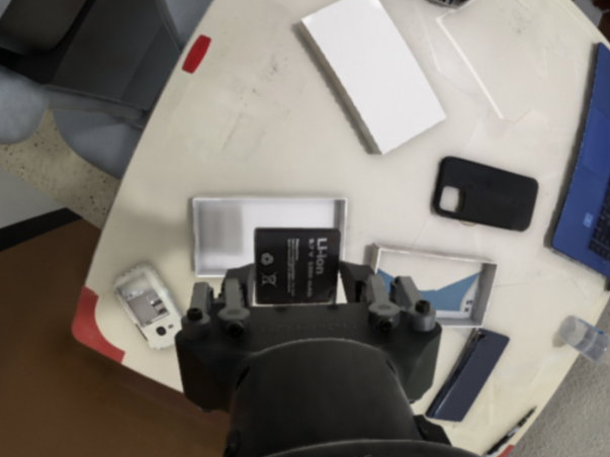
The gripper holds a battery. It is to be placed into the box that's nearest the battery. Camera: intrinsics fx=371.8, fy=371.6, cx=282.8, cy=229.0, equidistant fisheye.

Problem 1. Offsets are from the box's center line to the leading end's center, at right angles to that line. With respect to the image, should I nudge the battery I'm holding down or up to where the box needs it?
down
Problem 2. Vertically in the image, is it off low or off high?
High
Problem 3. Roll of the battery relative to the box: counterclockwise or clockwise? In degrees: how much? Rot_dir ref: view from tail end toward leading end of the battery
0°
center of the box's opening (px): (270, 238)
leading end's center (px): (296, 265)
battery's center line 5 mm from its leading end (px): (296, 268)
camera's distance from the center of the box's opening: 38.8 cm
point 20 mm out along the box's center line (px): (270, 242)
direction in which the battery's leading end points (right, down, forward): [-0.01, -0.30, 0.95]
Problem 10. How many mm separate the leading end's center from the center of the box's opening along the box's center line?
Unclear when looking along the axis: probably 131 to 171 mm. A side view would help.
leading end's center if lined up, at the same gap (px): (275, 289)
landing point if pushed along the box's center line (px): (283, 223)
